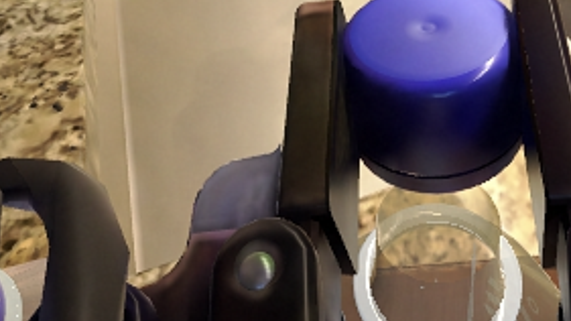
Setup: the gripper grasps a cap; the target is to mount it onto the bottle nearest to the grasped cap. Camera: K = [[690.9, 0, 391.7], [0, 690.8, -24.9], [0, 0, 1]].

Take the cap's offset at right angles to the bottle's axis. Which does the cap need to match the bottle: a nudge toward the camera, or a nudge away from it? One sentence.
It needs a nudge toward the camera.

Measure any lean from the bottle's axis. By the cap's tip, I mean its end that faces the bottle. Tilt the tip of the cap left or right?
Left

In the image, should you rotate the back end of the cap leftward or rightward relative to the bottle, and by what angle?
Rightward, 4°

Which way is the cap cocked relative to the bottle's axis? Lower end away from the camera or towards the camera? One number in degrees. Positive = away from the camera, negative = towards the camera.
-4

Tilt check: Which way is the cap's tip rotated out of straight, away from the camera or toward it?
The tip is rotated 4° toward the camera.
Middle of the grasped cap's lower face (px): [438, 127]
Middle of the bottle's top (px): [437, 222]
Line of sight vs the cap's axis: 45 degrees
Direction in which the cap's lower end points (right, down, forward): [0.10, 0.84, 0.54]
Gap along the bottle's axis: 19 mm
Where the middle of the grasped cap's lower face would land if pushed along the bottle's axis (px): [437, 195]
